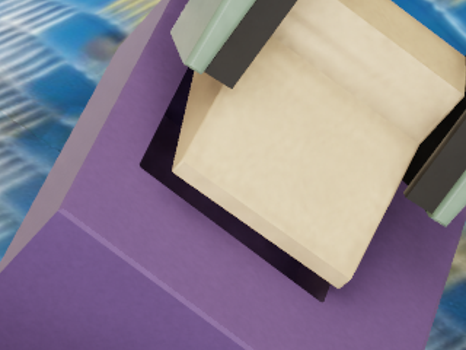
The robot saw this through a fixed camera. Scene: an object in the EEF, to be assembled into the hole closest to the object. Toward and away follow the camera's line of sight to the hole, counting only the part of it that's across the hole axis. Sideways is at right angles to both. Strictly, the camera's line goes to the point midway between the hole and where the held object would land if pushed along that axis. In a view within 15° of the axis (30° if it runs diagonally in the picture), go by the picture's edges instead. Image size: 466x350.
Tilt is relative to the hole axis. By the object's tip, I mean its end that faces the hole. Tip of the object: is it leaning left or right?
Left.
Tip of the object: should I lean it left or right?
Right.
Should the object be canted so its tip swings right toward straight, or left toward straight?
Right
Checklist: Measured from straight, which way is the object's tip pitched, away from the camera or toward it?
The tip is pitched 3° toward the camera.
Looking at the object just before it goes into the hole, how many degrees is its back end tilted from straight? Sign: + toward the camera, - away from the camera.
-3°
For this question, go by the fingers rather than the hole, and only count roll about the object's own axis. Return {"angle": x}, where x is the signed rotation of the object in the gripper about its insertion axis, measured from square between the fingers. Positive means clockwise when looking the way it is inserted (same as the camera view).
{"angle": 4}
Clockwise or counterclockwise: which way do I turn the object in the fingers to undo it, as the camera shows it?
counterclockwise
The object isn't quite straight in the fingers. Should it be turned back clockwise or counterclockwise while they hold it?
It should be turned back counterclockwise, 4 degrees.
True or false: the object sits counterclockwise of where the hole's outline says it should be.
True.
